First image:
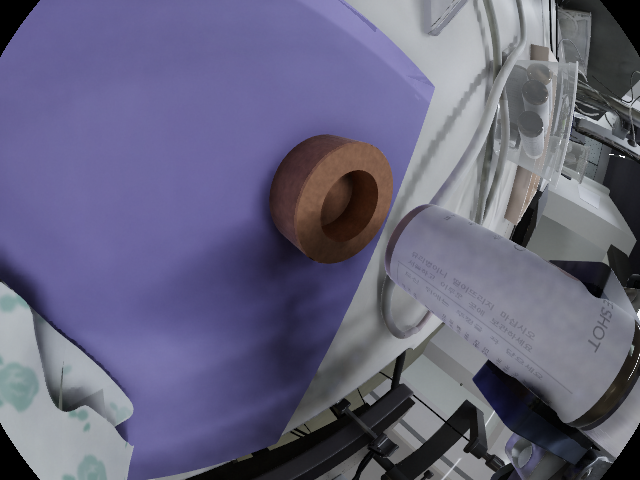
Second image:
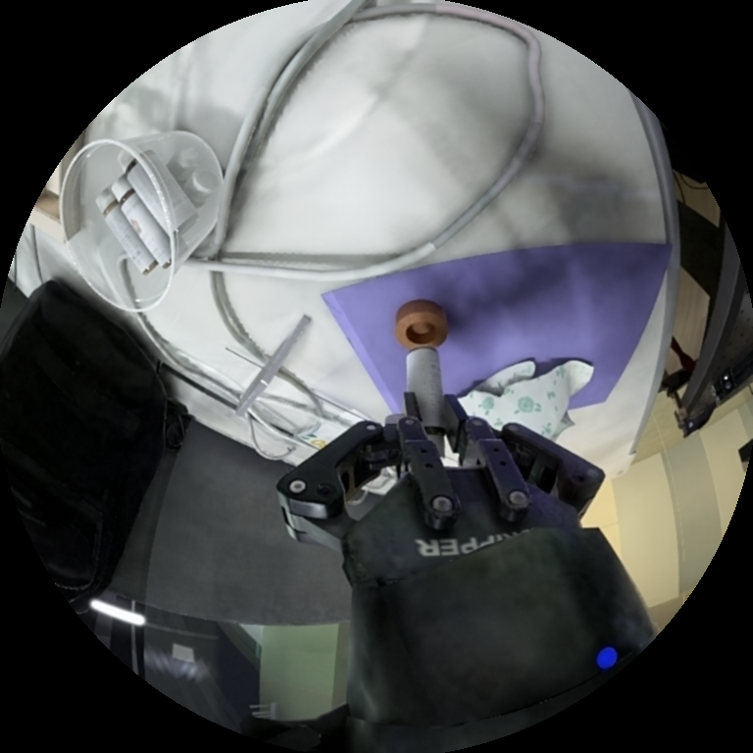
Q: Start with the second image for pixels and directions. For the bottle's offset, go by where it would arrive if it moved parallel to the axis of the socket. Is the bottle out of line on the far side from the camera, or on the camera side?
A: On the camera side, 2.0 mm.
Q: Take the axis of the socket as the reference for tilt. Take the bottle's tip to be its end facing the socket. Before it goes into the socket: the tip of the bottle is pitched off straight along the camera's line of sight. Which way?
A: Toward the lens
